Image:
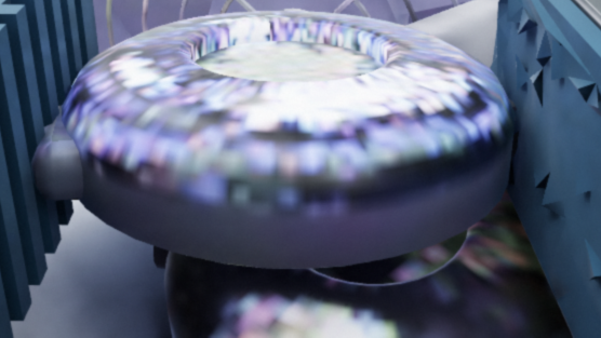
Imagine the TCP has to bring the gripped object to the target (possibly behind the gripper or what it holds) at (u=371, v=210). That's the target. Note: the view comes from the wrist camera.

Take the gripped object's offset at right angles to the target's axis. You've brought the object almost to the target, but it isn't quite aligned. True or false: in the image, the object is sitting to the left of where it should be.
True
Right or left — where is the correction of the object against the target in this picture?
Right
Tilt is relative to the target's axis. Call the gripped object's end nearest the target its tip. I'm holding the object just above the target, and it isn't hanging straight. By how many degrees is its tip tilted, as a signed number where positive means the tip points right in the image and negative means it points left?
-4°
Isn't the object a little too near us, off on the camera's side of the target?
No
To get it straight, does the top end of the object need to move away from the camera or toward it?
Toward
